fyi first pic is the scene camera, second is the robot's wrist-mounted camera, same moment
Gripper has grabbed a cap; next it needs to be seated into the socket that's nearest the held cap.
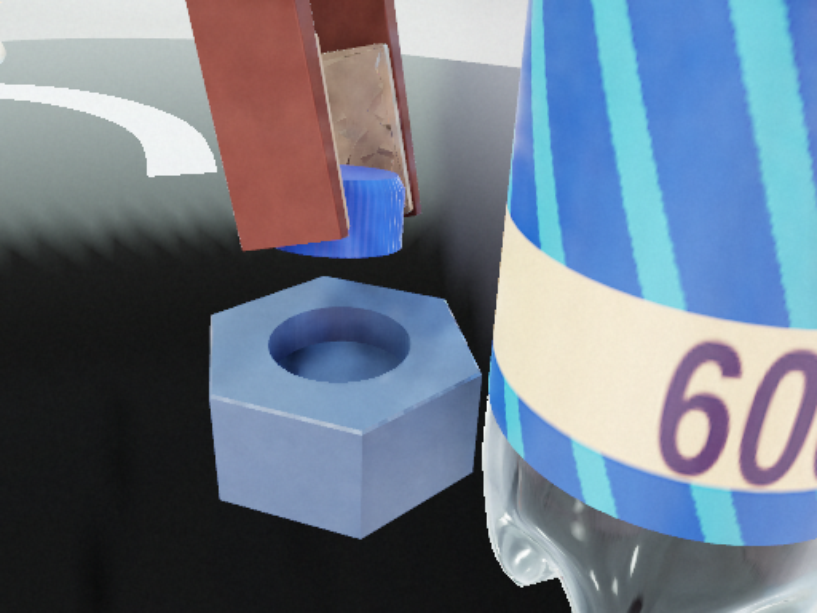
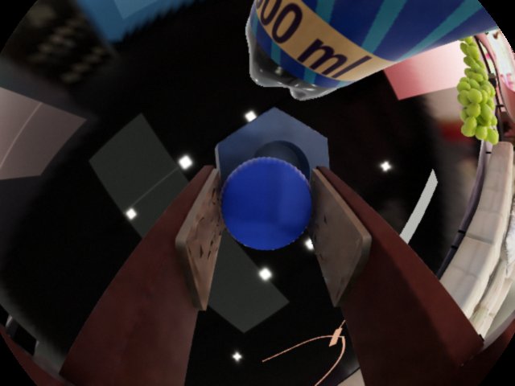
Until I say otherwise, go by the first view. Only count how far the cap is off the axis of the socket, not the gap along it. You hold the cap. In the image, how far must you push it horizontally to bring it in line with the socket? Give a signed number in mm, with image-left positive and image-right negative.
-1 mm

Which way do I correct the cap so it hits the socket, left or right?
right

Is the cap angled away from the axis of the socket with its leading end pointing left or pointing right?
Left

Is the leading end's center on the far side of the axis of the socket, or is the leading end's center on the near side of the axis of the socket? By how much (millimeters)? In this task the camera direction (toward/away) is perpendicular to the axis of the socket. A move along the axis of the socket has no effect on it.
Far side, 15 mm

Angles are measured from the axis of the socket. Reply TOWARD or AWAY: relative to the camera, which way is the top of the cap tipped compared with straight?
AWAY

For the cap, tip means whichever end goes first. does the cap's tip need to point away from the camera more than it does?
yes
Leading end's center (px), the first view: (334, 242)
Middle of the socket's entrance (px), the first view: (339, 341)
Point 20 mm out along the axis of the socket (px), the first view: (339, 259)
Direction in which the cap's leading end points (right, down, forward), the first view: [-0.07, 0.96, 0.27]
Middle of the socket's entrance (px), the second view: (281, 173)
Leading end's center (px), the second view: (264, 197)
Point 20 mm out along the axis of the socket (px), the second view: (300, 175)
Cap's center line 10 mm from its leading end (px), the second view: (266, 204)
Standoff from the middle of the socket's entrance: 17 mm
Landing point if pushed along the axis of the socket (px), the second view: (254, 192)
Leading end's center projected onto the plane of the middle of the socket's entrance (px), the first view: (334, 307)

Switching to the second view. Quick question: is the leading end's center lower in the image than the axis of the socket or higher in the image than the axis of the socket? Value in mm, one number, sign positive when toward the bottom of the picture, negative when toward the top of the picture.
11

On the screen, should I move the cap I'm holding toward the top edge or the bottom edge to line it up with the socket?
top

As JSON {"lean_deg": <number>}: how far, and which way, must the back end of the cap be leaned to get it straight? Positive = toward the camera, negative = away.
{"lean_deg": -12}

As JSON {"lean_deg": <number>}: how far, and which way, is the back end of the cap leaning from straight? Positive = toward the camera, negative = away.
{"lean_deg": 12}
